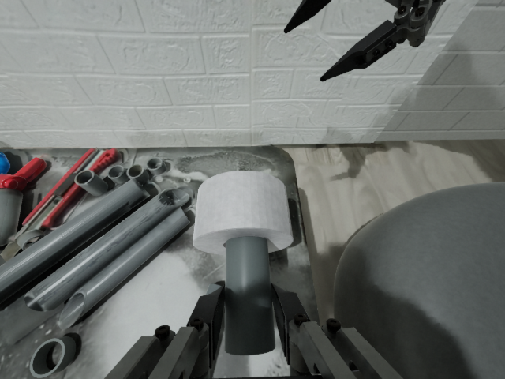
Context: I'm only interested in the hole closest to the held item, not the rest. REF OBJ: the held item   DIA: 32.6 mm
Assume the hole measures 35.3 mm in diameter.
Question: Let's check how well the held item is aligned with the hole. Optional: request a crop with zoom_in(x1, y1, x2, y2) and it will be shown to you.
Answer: zoom_in(150, 140, 370, 360)
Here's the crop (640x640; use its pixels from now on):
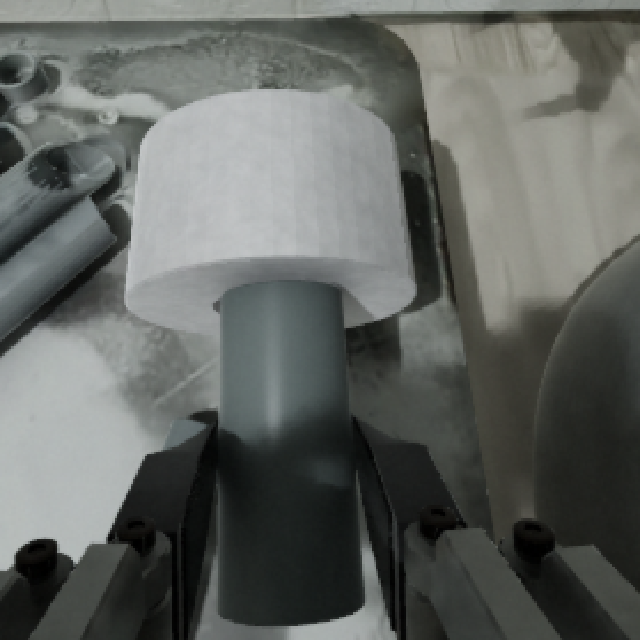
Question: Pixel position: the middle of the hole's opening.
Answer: (272, 305)
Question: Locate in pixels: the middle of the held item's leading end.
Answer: (281, 294)
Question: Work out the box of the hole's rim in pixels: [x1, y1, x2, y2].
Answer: [212, 288, 332, 320]
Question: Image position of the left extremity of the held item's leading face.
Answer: (220, 297)
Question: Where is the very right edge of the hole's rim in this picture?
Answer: (332, 303)
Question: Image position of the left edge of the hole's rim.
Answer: (212, 307)
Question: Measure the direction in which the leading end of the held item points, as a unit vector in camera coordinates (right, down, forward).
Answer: [-0.04, -0.90, 0.44]
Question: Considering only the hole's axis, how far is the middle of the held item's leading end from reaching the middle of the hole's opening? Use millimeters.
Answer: 1.3 mm
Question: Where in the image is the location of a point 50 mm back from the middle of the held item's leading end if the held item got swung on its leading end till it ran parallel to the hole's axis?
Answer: (287, 511)
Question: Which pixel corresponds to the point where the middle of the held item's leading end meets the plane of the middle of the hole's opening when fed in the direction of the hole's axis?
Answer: (281, 290)
